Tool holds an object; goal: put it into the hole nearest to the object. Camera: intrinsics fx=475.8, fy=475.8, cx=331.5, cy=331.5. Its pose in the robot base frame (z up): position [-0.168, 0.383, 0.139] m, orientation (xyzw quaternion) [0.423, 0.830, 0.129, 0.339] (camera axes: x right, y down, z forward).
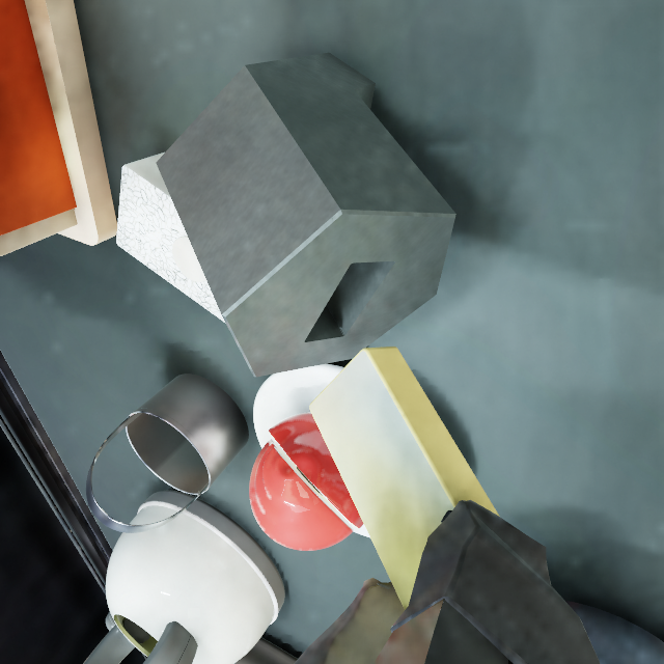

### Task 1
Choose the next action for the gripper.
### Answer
Twist the object 9 degrees counterclockwise, as seen from its rear end. Shift the object 0.80 cm right and 1.13 cm towards the camera. Then guide it straight in.
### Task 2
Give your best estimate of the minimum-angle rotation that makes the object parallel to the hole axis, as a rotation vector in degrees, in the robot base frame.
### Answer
[0, 0, 1]
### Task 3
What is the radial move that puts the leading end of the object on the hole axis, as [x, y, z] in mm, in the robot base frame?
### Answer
[-13.7, -0.9, 1.5]
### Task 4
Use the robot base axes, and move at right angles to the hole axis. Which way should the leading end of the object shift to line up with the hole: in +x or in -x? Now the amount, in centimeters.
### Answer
-x, 1.37 cm
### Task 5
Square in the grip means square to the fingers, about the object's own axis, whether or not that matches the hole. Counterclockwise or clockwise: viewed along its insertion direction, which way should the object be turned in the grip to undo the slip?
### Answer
It should be turned counterclockwise in the grip.
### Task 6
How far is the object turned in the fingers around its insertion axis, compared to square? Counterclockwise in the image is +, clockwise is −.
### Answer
-2°
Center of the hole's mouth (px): (347,303)
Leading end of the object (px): (349,375)
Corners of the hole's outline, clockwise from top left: (351,263), (396,261), (344,336), (303,342)
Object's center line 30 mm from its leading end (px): (411,491)
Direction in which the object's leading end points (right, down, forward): [-0.43, -0.79, 0.44]
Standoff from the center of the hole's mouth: 1.14 cm
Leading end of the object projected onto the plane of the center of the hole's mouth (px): (329,338)
